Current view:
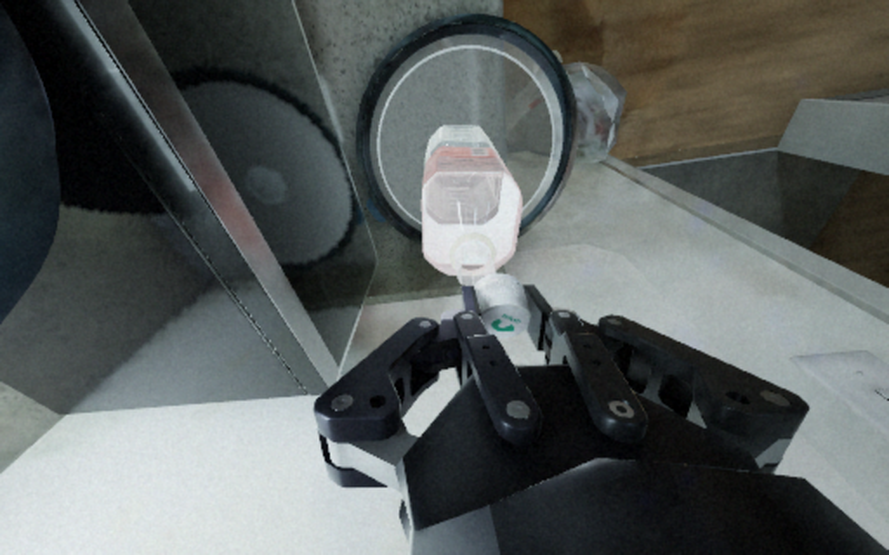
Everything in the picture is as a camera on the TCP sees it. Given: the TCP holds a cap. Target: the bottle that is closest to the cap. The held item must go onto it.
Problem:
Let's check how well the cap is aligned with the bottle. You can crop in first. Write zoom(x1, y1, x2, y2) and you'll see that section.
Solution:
zoom(380, 200, 560, 380)
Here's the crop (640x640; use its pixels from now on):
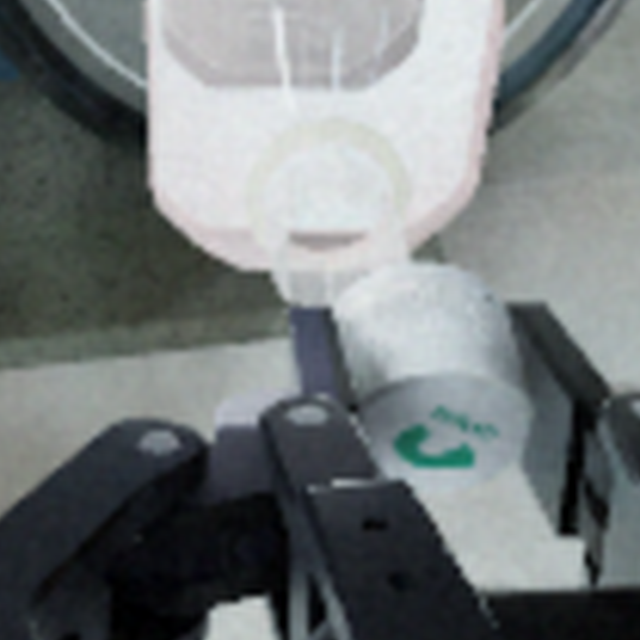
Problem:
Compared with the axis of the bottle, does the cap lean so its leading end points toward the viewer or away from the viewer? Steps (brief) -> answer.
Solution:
Leading end at (411, 330)
20 mm back along its center line: (429, 422)
If it were straight, that would be at (430, 412)
The difference has a component of 10.2 px away from the viewer
At about 4.71 px/mm, that's 10.2 / 4.71 = 2.2 mm
Its tail end leans asin(2.2 / 20) = 6° that way, so its leading end points toward the viewer
Final answer: Toward
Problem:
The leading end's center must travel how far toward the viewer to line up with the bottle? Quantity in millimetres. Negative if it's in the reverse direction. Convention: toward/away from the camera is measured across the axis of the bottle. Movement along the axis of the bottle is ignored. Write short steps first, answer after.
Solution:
Leading end at (411, 330), bottle at (338, 260)
Gap along the axis ≈ 13.1 mm
Pushed straight on, it lands at (400, 284)
Its miss has a component of 35.7 px away from the viewer
Scale that way ≈ 4.55 px/mm
Offset = 35.7 / 4.55 = 7.8 mm
Final answer: 7.8
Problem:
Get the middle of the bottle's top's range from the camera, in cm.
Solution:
17.9 cm
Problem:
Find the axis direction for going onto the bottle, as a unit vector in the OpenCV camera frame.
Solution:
[0.00, -0.58, 0.81]
